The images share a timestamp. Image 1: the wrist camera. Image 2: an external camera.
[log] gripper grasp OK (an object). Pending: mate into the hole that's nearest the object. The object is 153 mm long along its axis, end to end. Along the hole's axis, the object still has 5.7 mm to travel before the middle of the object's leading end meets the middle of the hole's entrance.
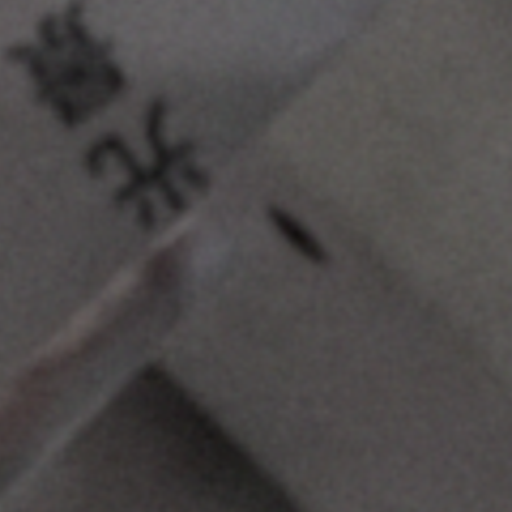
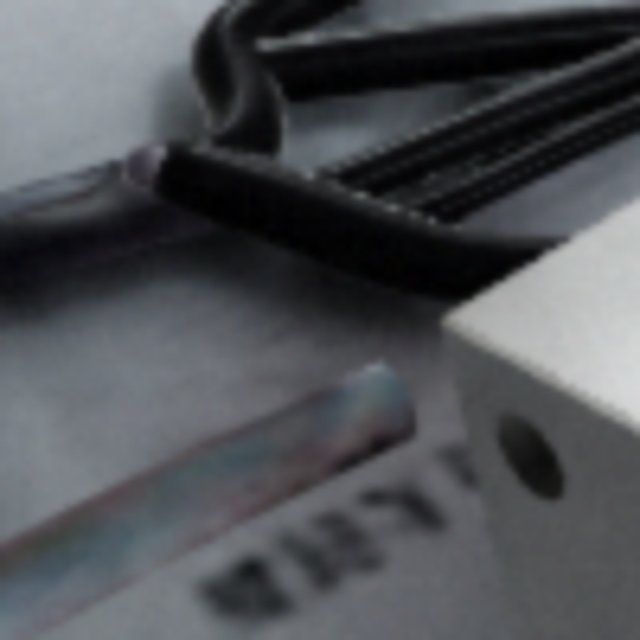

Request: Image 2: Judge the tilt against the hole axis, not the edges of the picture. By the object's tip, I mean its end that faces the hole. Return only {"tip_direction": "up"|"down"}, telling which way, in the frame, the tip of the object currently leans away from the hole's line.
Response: {"tip_direction": "down"}
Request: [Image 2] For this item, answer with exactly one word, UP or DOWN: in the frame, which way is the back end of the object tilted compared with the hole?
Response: UP
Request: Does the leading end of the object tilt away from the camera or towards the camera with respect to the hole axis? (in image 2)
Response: Away
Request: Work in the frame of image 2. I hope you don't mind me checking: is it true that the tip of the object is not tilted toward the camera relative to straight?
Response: Yes
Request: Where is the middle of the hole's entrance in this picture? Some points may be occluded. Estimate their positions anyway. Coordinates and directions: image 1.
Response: [297, 236]
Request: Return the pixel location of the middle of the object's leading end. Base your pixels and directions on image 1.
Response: [213, 244]
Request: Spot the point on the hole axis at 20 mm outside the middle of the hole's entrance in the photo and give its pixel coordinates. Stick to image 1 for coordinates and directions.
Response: [84, 443]
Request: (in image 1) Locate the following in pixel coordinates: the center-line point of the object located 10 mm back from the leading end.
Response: [105, 350]
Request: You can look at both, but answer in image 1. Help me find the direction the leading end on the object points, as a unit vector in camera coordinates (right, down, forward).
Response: [0.72, -0.67, 0.16]
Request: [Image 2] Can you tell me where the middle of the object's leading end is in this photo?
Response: [394, 401]
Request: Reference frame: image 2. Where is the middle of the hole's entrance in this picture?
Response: [530, 457]
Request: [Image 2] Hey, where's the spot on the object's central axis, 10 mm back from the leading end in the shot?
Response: [243, 478]
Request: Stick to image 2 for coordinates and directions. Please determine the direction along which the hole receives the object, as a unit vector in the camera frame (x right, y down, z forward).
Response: [0.75, -0.52, 0.41]
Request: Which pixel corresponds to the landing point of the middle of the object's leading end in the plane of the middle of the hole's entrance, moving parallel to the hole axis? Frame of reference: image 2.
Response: [473, 352]
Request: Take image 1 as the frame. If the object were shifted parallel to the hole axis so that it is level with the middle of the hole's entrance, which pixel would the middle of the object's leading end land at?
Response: [276, 182]
